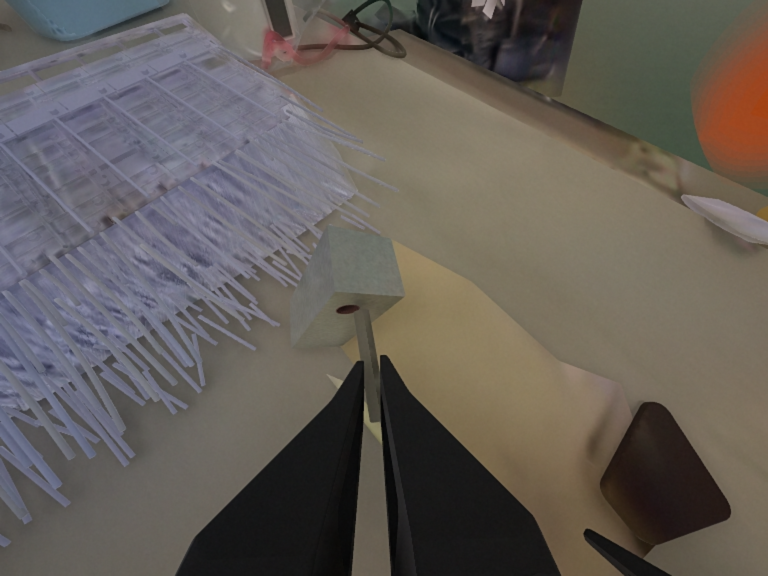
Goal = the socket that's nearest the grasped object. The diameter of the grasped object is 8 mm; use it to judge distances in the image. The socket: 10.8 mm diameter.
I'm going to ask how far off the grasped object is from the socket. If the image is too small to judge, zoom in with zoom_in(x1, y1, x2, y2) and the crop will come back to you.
zoom_in(320, 260, 420, 360)
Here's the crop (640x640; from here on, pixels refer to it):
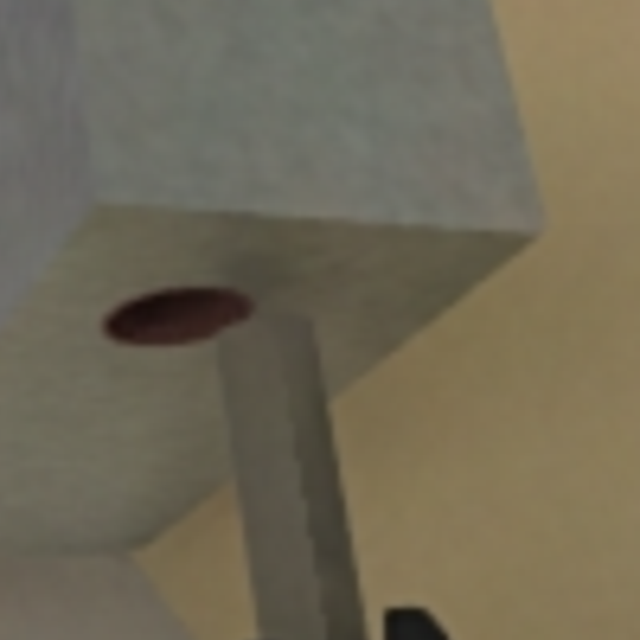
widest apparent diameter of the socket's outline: 136 px
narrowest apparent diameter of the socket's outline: 51 px
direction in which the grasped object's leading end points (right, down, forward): [-0.19, -0.93, 0.32]
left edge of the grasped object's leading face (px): (212, 336)

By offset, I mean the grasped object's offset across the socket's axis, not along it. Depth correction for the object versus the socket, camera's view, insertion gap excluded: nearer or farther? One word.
farther

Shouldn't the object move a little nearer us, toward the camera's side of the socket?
No
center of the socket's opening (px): (177, 317)
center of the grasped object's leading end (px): (263, 328)
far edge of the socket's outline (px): (182, 342)
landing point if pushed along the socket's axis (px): (257, 292)
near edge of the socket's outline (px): (172, 291)
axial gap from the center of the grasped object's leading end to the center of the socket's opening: 3.1 mm
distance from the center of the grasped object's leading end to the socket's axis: 7.1 mm
